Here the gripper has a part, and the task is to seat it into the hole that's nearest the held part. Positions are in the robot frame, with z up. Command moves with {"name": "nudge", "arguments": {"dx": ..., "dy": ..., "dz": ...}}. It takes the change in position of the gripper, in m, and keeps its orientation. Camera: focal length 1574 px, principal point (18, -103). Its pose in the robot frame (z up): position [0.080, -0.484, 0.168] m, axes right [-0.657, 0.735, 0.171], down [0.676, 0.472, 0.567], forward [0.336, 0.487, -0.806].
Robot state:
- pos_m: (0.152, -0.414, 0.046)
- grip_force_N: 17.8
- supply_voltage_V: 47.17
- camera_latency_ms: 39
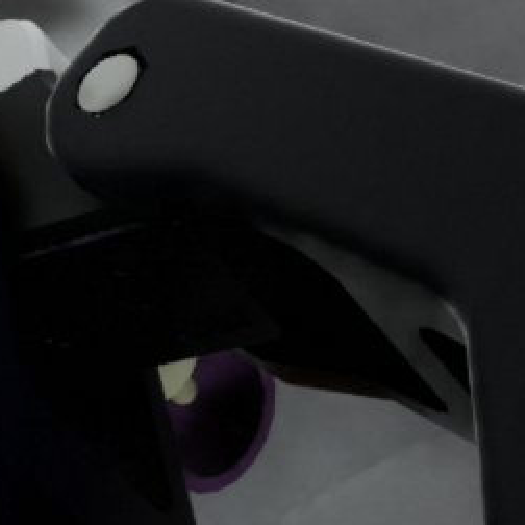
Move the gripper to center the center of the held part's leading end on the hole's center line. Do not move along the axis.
{"name": "nudge", "arguments": {"dx": -0.002, "dy": 0.000, "dz": 0.003}}
